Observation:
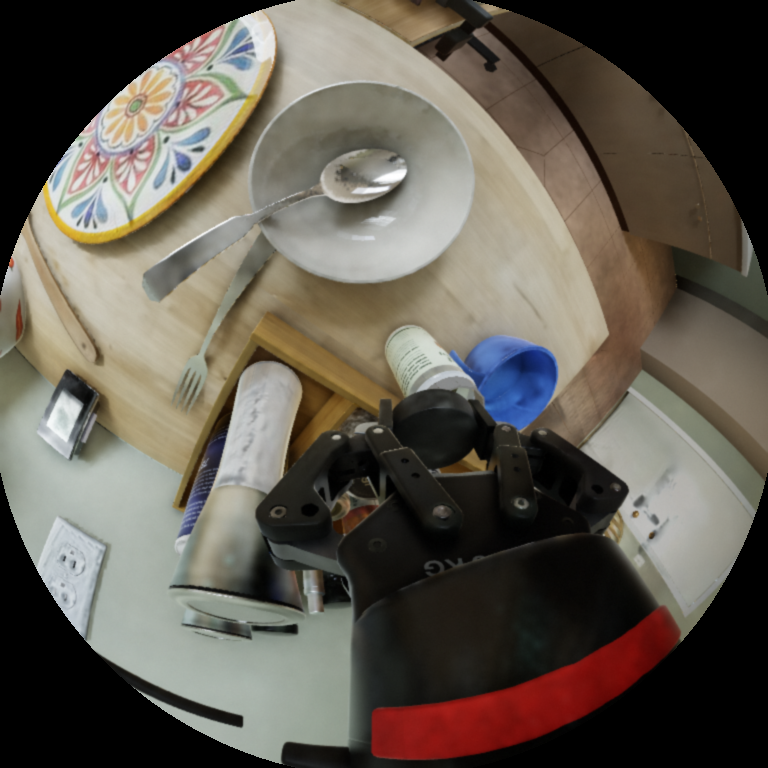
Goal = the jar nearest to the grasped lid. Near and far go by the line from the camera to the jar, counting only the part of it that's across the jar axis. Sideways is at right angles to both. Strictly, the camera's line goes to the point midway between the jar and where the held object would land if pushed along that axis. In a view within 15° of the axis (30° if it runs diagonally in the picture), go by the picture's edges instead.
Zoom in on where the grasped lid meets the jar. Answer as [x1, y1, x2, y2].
[290, 270, 530, 510]
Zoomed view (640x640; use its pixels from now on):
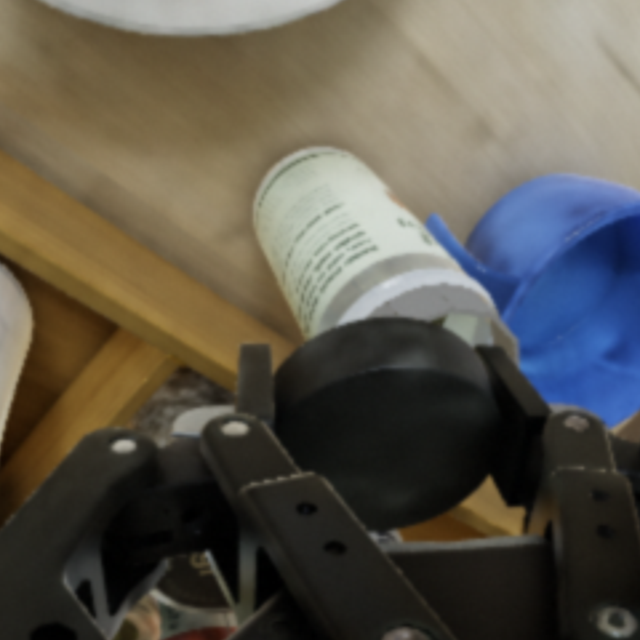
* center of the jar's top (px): (437, 389)
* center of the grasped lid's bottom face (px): (376, 409)
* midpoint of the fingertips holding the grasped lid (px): (367, 377)
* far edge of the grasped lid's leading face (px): (417, 473)
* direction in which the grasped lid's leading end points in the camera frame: [-0.01, -0.58, 0.82]
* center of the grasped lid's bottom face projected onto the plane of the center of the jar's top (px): (368, 394)
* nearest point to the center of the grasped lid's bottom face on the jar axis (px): (446, 403)
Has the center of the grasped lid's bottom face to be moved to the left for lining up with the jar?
no
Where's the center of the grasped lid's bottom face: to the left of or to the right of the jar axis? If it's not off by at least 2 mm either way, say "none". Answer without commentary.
left
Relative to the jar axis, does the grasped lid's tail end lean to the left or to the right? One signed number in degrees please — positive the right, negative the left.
-11.7
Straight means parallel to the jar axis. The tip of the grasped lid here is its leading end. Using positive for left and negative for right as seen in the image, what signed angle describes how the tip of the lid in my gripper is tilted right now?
-11.7°
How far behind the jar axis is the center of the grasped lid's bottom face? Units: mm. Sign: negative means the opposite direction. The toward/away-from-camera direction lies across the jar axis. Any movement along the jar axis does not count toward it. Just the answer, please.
-10.6
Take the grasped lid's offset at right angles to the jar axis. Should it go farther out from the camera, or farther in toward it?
Farther out from the camera, 10.6 mm.
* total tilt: 12.0°
